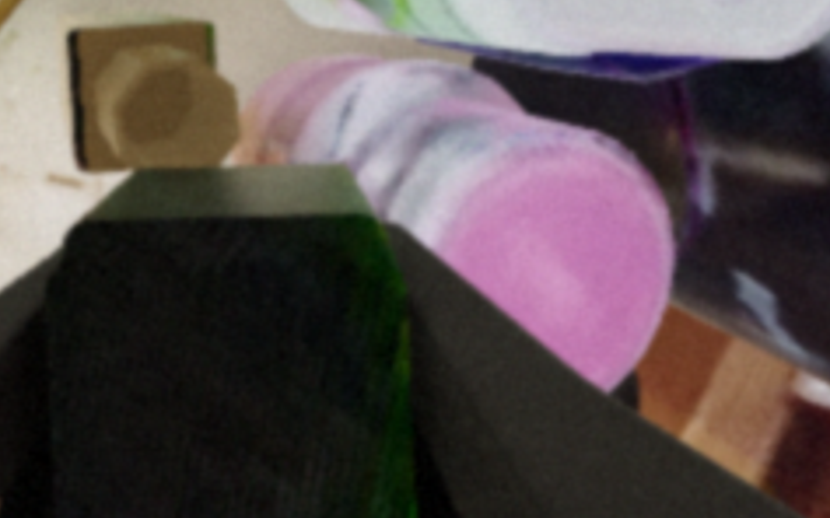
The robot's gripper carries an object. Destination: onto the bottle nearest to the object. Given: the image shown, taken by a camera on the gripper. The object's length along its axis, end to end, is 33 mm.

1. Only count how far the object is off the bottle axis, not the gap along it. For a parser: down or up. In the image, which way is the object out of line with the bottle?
down
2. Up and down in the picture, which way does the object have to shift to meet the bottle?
Up
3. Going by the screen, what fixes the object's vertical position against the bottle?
Bring it higher
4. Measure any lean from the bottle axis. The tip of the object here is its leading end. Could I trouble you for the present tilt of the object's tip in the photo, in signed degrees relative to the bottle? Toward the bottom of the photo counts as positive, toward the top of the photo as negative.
+6°
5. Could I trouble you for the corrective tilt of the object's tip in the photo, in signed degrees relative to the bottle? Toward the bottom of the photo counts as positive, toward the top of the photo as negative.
-6°
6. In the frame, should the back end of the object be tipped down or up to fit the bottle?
down
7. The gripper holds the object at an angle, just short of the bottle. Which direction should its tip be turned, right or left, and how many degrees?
Left, 20 degrees
